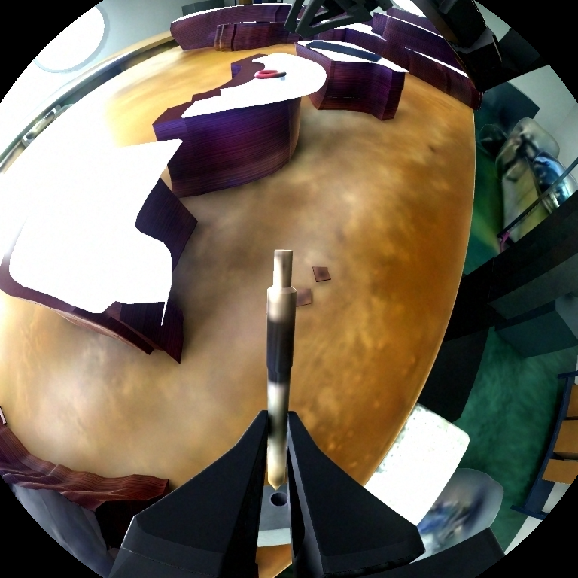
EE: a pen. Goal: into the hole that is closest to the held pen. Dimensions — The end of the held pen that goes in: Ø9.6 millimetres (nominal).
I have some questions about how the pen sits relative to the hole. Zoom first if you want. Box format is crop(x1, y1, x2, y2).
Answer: crop(240, 430, 340, 530)
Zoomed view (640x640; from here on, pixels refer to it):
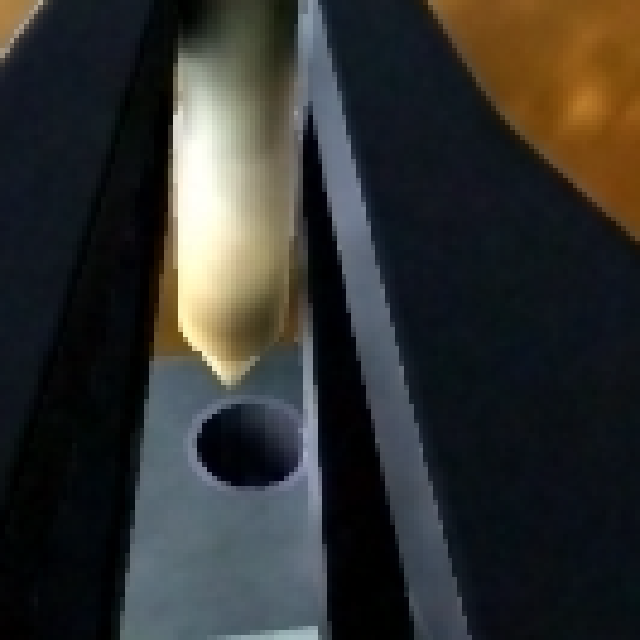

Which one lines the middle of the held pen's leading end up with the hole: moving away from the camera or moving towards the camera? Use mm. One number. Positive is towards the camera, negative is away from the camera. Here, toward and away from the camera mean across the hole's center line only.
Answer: 6.2

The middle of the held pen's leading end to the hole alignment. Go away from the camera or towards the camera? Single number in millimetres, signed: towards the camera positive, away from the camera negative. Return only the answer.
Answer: 6.2

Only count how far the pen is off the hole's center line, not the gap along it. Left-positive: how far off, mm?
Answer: 1.9 mm

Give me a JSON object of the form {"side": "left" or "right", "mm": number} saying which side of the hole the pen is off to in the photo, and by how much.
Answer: {"side": "left", "mm": 1.9}

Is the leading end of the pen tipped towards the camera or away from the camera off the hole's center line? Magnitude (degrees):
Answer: 0°

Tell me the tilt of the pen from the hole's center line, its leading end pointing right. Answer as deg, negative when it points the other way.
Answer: -1

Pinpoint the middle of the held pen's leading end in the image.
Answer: [230, 382]

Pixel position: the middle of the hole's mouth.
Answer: [250, 444]

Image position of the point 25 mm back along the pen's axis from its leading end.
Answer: [233, 255]

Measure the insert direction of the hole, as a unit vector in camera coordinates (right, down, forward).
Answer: [-0.03, 0.97, 0.22]

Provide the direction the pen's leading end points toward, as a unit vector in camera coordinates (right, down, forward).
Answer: [-0.04, 0.97, 0.22]

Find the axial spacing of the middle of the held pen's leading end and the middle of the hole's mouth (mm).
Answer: 2.5

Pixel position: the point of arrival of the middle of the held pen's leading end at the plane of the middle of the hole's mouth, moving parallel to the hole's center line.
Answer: [230, 393]

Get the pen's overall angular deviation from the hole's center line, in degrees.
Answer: 1
